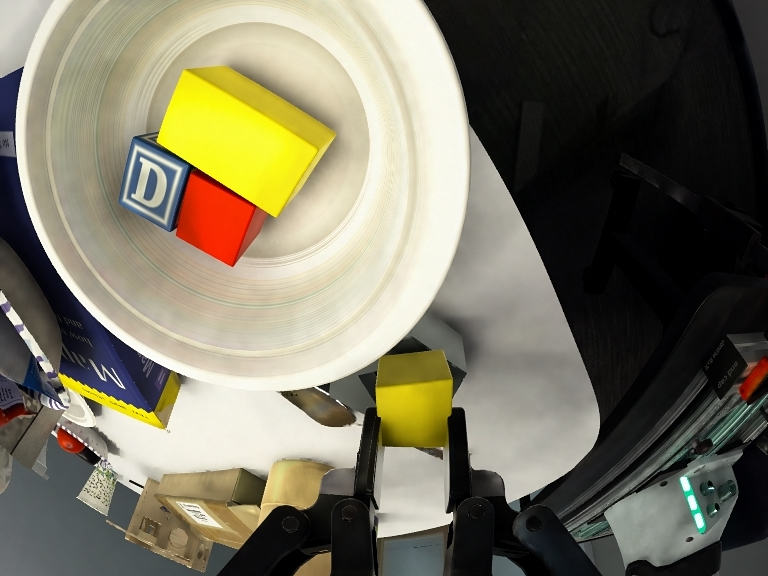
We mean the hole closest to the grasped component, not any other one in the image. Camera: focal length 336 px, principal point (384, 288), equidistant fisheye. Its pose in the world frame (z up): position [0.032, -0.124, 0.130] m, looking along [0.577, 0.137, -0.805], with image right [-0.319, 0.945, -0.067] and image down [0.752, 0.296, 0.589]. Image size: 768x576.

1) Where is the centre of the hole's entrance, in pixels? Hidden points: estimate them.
(394, 387)
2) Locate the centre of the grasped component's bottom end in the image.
(411, 382)
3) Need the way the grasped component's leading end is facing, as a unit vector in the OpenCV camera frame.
[0.04, -0.20, 0.98]
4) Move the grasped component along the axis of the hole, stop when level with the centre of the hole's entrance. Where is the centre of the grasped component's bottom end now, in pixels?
(412, 364)
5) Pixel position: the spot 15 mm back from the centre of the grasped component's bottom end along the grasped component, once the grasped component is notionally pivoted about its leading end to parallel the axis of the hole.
(411, 410)
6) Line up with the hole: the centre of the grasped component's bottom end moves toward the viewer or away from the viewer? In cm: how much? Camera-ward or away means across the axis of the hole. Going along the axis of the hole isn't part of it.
1.8 cm away
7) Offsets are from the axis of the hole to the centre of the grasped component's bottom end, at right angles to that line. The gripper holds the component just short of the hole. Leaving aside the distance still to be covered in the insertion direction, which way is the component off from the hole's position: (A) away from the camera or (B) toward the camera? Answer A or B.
B
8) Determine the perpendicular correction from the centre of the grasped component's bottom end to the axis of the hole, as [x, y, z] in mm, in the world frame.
[20.1, -1.6, 0.0]
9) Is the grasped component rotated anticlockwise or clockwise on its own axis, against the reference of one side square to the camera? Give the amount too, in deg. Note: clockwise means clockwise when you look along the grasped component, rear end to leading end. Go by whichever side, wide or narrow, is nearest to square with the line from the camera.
3° clockwise
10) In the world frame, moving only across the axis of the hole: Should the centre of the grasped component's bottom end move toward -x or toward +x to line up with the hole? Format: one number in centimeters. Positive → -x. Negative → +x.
-2.0
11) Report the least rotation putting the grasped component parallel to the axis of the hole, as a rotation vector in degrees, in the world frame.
[-6, 24, 0]
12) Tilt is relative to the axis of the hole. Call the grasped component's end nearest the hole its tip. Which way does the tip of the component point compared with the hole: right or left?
Left
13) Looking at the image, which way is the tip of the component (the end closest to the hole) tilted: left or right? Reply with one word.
left
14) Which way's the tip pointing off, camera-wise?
Away from the camera.
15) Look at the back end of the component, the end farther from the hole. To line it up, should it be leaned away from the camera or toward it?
Away
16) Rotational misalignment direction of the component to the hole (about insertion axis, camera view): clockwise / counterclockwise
clockwise
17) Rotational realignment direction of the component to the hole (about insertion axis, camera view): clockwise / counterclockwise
counterclockwise
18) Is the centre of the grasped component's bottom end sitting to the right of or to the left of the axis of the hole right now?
Right
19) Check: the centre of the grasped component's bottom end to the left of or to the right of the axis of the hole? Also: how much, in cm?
0.8 cm right
